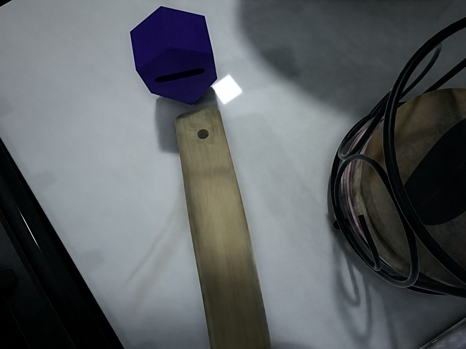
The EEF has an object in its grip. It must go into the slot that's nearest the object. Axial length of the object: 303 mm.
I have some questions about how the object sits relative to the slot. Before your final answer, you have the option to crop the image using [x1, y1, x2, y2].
[50, 0, 310, 260]
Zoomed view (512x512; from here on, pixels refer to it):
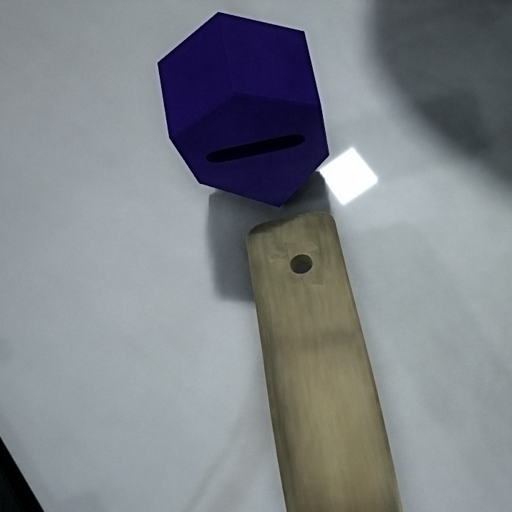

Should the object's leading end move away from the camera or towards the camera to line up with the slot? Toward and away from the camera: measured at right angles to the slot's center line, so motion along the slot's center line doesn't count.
Towards

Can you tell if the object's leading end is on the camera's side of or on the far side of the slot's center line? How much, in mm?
Far side, 13.9 mm

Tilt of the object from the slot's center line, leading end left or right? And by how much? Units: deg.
Right, 1 degree

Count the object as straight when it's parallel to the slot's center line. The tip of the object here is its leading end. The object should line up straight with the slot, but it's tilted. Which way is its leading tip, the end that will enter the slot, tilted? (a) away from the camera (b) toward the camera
a

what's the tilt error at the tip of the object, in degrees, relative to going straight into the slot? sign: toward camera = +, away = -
-15°

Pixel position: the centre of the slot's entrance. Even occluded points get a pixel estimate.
(255, 148)

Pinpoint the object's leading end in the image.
(289, 222)

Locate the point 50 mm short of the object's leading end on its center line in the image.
(318, 372)

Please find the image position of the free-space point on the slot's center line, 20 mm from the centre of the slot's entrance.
(268, 214)

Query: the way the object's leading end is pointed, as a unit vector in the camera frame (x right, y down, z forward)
[-0.21, -0.86, 0.46]

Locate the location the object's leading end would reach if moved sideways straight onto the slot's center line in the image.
(266, 202)

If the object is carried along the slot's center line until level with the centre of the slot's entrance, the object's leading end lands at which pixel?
(279, 172)
